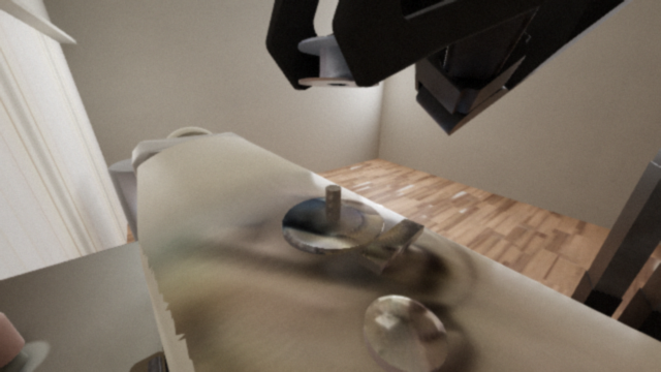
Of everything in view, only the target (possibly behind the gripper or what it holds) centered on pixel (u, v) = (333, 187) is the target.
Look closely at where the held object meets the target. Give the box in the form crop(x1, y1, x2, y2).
crop(270, 0, 500, 230)
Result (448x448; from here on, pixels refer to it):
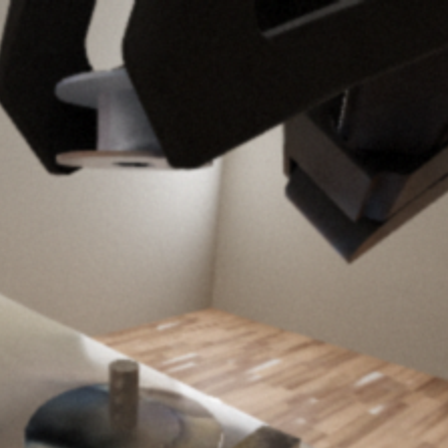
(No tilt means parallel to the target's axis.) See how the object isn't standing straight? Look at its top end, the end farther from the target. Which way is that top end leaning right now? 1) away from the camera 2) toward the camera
1
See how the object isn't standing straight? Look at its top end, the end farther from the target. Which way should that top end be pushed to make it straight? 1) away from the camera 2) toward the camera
2
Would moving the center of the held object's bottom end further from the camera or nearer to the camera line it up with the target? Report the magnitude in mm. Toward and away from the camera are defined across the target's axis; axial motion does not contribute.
Further, 7.9 mm
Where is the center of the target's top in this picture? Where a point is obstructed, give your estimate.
(124, 365)
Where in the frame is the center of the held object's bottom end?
(134, 164)
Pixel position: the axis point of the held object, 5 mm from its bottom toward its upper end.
(135, 123)
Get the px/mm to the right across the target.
5.5
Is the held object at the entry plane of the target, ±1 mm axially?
No
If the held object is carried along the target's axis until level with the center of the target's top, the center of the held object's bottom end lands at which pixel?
(130, 384)
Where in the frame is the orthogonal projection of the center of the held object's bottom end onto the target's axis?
(126, 164)
